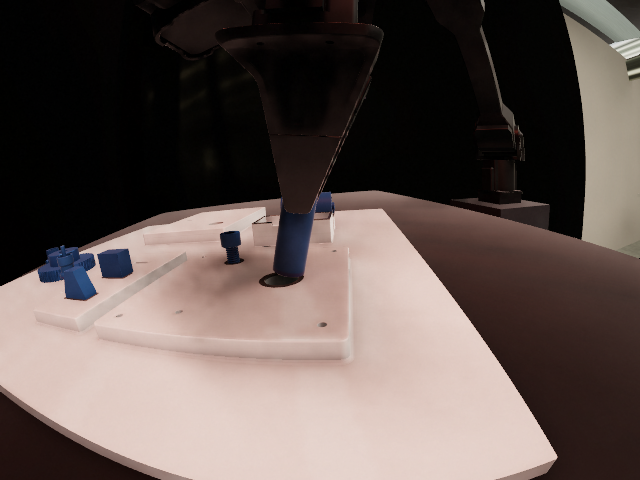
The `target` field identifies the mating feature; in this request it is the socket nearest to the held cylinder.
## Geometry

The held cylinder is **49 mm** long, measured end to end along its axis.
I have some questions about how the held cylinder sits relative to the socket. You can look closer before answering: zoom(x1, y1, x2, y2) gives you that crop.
zoom(230, 210, 340, 320)
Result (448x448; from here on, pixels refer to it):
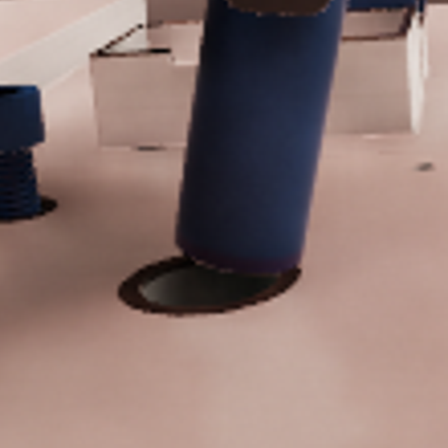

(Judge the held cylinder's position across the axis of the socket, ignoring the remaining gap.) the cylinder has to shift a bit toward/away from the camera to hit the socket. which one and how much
toward, 2.7 mm

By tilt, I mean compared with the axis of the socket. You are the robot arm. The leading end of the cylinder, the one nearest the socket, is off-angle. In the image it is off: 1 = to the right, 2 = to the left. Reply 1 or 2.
2

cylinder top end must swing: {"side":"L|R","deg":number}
{"side":"L","deg":14}

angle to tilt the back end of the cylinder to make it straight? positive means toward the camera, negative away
-4°
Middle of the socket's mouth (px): (209, 280)
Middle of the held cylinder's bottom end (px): (238, 249)
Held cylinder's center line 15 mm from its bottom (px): (256, 133)
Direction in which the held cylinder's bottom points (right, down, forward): [-0.17, 0.95, 0.26]
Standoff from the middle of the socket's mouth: 2.5 mm
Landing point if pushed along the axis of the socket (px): (240, 268)
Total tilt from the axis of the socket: 15°
